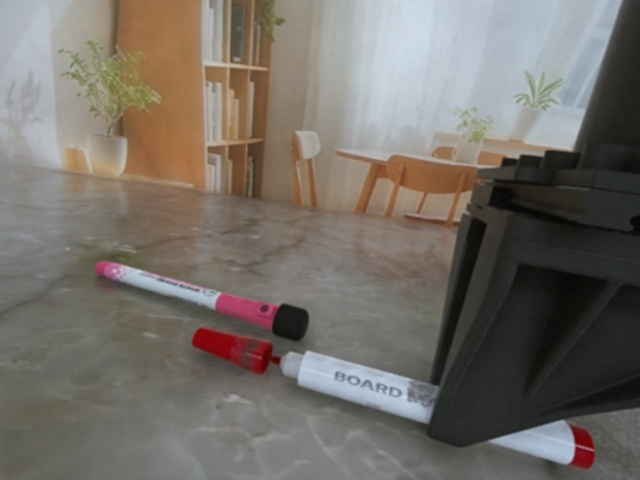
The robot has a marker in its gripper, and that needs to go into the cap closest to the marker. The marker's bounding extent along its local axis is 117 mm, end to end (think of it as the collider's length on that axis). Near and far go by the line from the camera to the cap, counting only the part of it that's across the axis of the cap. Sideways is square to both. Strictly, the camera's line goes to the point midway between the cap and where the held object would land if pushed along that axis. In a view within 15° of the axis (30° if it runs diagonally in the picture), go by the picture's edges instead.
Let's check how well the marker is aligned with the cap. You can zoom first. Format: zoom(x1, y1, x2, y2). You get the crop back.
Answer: zoom(250, 300, 360, 410)
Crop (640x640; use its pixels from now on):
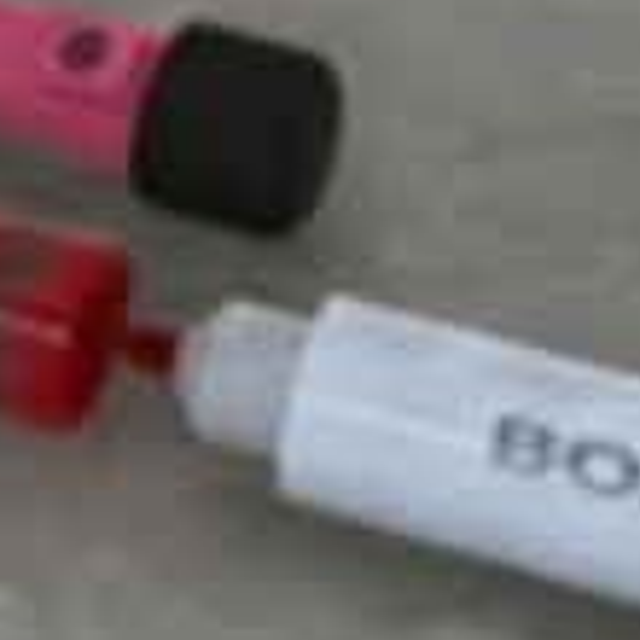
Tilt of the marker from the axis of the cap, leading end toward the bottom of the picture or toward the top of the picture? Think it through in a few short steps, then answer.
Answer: Leading end at [116, 339]
30 mm back along its center line: [512, 452]
If it were straight, that would be at [509, 465]
The difference has a component of 12.6 px toward the top of the picture
At about 15.47 px/mm, that's 12.6 / 15.47 = 0.8 mm
Its rear end leans asin(0.8 / 30) = 2° that way, so its leading end points toward the bottom of the picture
Answer: Down
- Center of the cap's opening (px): [95, 342]
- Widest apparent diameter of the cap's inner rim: 186 px
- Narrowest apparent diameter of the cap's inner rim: 49 px
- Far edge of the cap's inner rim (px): [118, 349]
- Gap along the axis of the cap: 1.3 mm
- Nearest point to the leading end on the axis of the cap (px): [111, 347]
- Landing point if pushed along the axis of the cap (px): [100, 334]
